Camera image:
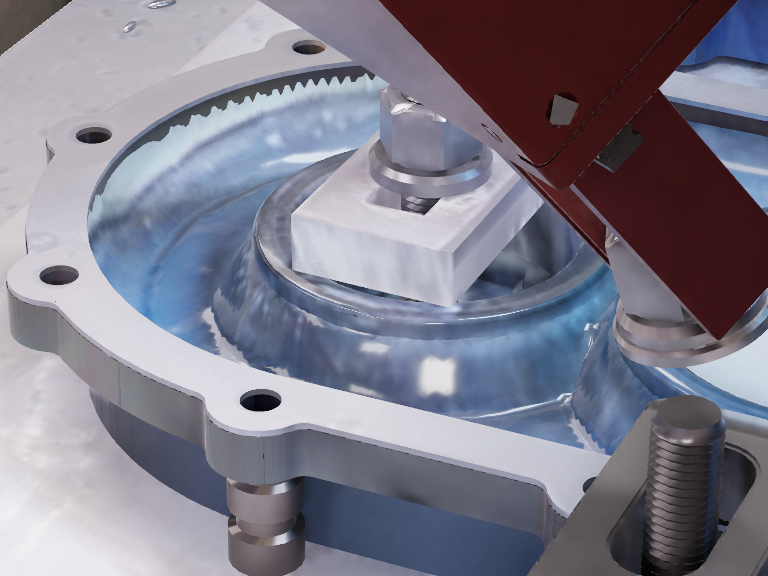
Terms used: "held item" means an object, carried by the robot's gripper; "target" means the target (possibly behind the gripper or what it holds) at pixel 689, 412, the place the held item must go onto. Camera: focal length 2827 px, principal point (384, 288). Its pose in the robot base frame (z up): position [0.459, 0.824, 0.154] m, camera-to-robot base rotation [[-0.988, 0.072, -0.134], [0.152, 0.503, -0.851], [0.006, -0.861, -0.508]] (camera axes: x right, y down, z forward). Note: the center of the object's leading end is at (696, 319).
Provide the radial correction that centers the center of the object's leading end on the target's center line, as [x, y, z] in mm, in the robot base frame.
[0.2, -0.1, 0.0]

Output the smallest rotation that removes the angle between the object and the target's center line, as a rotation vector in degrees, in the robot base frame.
[-3, -17, 0]

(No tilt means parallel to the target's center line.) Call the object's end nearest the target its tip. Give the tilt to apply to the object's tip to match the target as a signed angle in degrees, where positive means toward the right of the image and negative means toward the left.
-17.1°

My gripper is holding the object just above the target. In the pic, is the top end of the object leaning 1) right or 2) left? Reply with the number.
2
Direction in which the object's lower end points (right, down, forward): [0.29, 0.83, 0.48]
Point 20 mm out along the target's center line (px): (695, 324)
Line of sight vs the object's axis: 58.5°
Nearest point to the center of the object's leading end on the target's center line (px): (695, 318)
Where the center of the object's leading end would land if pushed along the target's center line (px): (689, 412)
